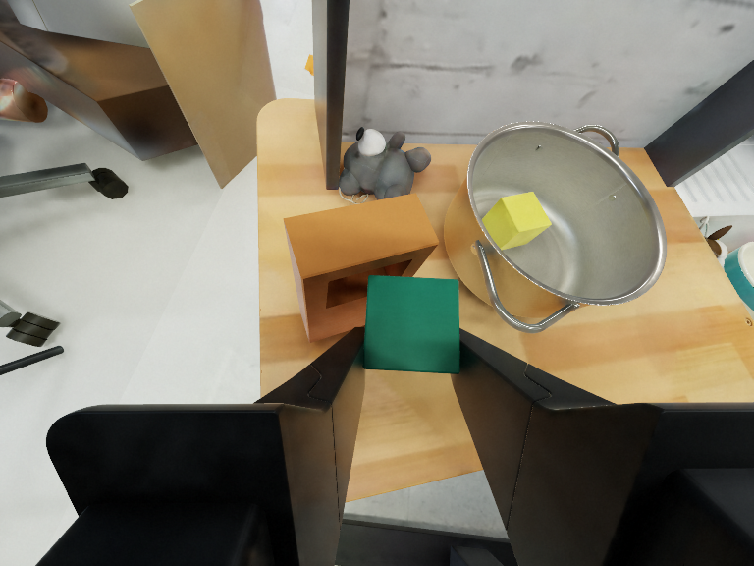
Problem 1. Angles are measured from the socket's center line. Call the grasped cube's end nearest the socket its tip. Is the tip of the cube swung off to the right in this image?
Yes.

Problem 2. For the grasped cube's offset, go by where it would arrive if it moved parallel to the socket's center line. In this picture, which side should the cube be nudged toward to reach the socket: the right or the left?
It should be nudged toward the left.

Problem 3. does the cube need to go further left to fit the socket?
yes

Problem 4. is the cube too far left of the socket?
no

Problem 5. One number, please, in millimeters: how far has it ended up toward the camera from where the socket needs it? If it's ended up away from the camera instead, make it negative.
+2.2 mm

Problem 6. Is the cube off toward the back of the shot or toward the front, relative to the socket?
Toward the front
